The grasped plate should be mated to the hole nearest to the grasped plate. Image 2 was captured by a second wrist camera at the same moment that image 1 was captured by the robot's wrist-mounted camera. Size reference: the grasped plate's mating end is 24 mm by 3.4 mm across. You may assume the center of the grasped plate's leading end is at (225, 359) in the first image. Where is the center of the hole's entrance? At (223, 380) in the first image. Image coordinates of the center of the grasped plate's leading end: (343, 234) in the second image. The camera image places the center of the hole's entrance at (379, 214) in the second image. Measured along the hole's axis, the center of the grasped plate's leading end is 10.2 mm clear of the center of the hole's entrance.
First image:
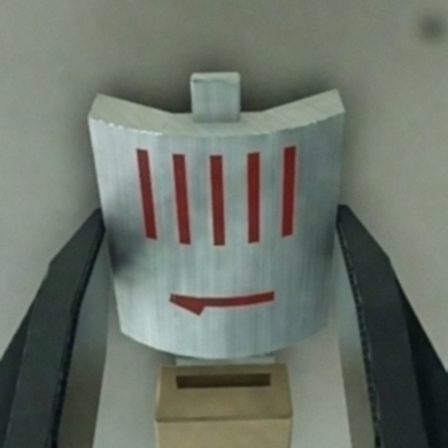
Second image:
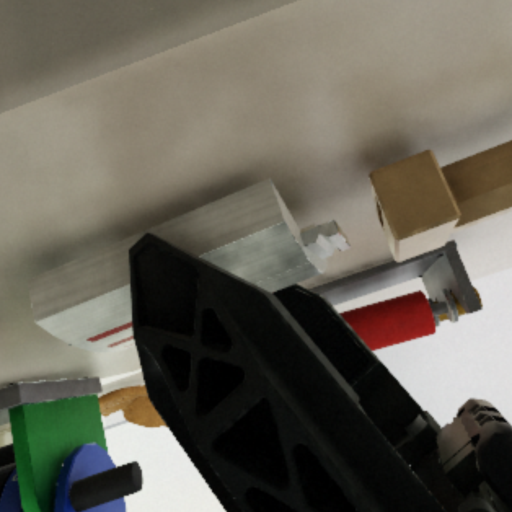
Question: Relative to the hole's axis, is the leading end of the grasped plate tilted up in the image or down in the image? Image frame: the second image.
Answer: Up

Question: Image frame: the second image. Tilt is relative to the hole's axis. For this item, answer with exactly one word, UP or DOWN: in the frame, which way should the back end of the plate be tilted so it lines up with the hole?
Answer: UP

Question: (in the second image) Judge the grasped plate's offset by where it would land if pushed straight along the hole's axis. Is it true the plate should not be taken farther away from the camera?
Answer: No

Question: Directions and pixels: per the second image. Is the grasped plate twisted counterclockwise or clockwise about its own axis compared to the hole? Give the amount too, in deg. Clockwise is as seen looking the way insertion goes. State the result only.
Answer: Clockwise, 1°

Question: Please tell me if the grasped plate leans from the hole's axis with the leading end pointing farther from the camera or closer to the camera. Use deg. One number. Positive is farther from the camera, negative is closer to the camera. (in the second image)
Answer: -1

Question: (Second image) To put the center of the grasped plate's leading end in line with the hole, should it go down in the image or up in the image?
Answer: Up

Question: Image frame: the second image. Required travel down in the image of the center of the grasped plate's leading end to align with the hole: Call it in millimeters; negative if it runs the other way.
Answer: -1.7
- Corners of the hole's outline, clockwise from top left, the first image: (177, 375), (269, 373), (270, 385), (176, 388)
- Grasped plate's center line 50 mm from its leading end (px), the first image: (219, 196)
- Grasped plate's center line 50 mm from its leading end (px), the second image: (166, 304)
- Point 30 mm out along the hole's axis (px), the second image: (268, 254)
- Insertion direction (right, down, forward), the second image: [0.93, -0.34, -0.11]
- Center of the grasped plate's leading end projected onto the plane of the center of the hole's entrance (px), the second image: (382, 220)
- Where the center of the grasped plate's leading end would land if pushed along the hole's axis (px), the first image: (225, 387)
